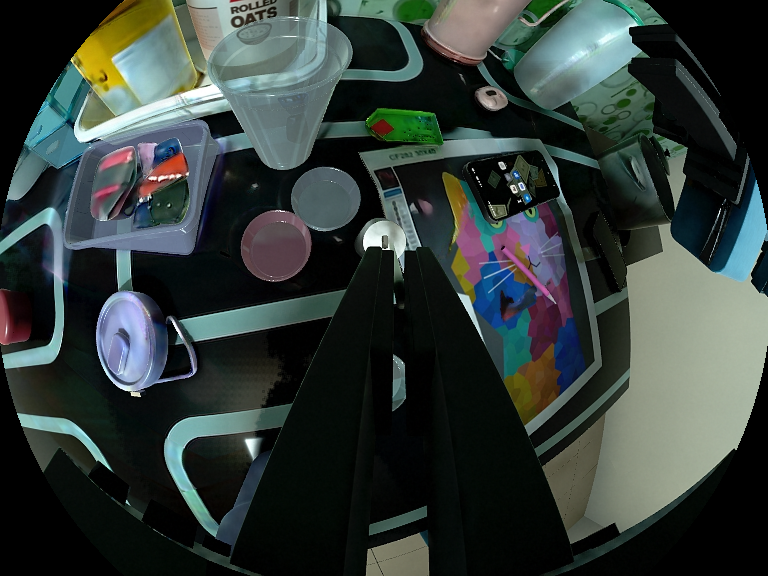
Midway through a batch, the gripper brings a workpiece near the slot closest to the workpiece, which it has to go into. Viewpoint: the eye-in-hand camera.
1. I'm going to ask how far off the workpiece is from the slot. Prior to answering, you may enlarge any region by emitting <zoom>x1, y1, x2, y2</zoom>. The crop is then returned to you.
<zoom>340, 200, 440, 300</zoom>
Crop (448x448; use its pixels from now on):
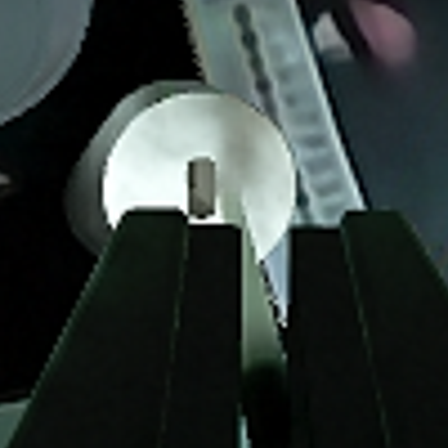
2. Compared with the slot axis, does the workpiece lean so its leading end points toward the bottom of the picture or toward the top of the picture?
down
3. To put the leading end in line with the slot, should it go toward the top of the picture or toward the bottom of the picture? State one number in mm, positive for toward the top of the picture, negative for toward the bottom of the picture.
+3.3
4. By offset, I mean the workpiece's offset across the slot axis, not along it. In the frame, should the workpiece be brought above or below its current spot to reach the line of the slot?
Above
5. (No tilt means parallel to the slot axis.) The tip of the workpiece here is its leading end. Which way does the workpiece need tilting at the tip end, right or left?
Left
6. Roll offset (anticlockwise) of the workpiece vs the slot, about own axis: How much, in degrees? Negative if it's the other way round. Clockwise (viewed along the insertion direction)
+10
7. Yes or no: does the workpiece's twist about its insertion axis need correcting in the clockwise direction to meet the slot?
Yes
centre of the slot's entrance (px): (201, 188)
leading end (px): (233, 217)
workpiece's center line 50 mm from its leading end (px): (243, 269)
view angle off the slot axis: 10°
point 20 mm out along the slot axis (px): (217, 209)
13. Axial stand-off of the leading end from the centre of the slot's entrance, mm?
Can't tell exactly when looking along the axis: roughly 0 to 17 mm. A look from the side would help.
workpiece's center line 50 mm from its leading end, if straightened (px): (298, 295)
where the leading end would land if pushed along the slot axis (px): (226, 209)
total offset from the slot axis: 5.1 mm
